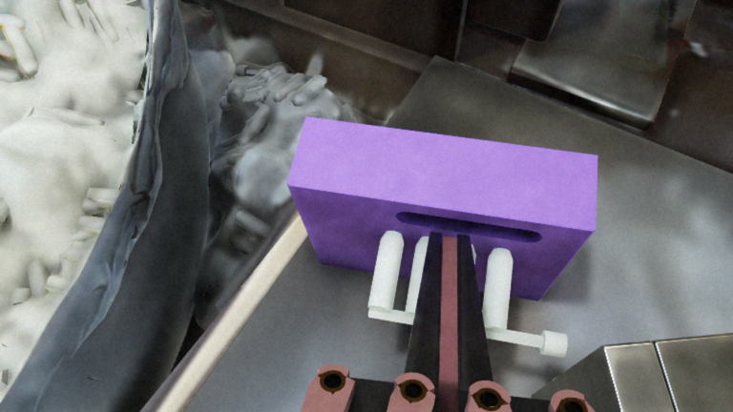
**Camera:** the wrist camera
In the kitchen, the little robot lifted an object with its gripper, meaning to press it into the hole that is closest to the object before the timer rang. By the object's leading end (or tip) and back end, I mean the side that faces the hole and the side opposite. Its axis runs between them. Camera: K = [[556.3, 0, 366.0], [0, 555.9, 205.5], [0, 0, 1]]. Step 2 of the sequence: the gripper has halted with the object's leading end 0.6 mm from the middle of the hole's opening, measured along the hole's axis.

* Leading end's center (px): [446, 242]
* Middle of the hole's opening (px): [467, 227]
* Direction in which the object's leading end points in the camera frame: [0.19, -0.91, 0.36]
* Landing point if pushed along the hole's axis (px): [447, 240]

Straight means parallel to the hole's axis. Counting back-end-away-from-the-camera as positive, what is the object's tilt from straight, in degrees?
3 degrees

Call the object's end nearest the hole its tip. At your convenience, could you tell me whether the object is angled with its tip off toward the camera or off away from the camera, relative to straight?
Toward

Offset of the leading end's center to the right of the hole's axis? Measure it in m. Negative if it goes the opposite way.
-0.0063

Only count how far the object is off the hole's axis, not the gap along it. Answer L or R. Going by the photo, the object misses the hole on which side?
L

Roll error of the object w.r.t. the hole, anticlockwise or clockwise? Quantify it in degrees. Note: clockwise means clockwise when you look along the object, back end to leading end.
1 degree clockwise

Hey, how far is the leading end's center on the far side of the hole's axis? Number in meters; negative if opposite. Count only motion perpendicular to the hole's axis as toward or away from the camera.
0.0144

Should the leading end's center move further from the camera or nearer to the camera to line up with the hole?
Nearer
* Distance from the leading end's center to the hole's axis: 0.0157 m
